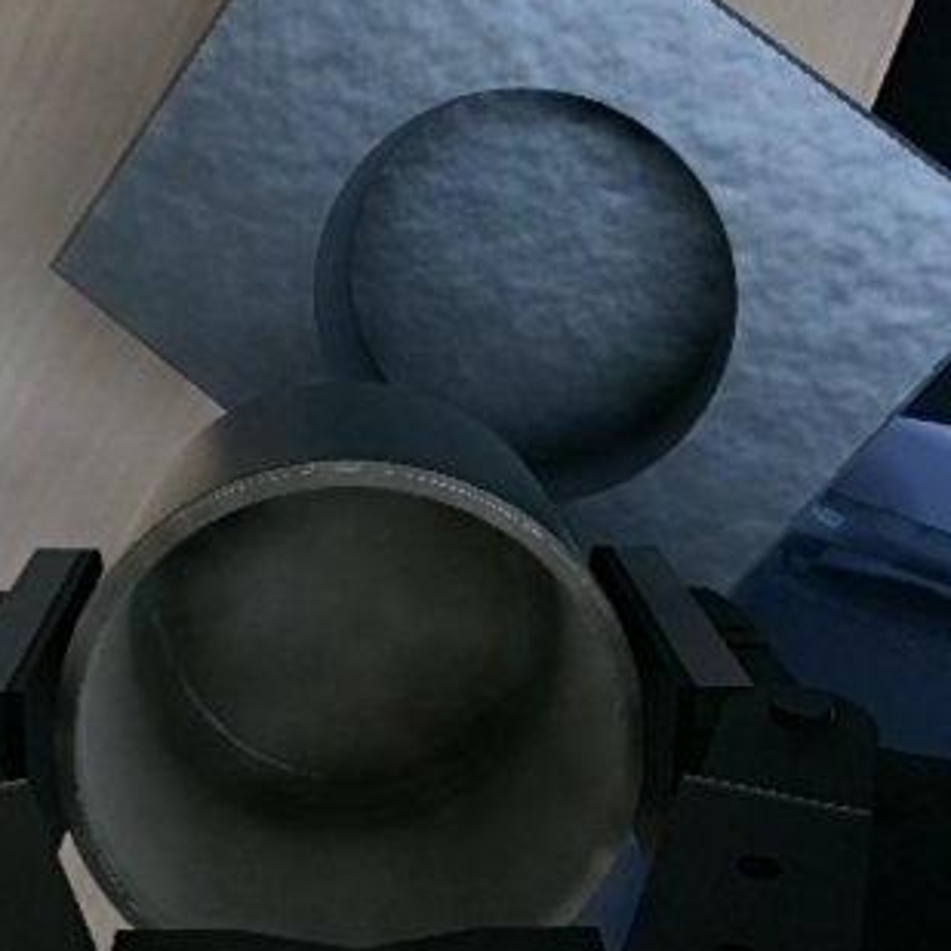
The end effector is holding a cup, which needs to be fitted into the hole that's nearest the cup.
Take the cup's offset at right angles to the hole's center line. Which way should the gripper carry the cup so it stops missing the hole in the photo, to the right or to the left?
It should carry it to the right.
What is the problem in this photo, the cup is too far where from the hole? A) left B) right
A
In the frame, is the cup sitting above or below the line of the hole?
Below
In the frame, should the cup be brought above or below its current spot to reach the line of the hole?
Above
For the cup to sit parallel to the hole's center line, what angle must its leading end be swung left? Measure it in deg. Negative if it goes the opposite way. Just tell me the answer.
-14
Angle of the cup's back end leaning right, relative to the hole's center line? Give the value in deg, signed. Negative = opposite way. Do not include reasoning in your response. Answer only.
14
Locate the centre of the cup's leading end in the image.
(345, 598)
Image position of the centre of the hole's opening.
(517, 302)
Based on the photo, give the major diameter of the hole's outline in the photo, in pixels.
425
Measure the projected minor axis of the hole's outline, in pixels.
413
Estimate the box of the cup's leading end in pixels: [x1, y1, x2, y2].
[120, 379, 570, 806]
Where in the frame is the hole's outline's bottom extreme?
(511, 504)
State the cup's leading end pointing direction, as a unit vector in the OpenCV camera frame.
[0.00, -0.18, 0.98]
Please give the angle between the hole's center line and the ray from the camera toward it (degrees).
12
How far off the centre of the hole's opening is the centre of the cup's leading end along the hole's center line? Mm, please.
Hard to tell when looking along the axis: probably 24 to 44 mm. A look from the side would settle it.
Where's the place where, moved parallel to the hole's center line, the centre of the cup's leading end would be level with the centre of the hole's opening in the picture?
(398, 514)
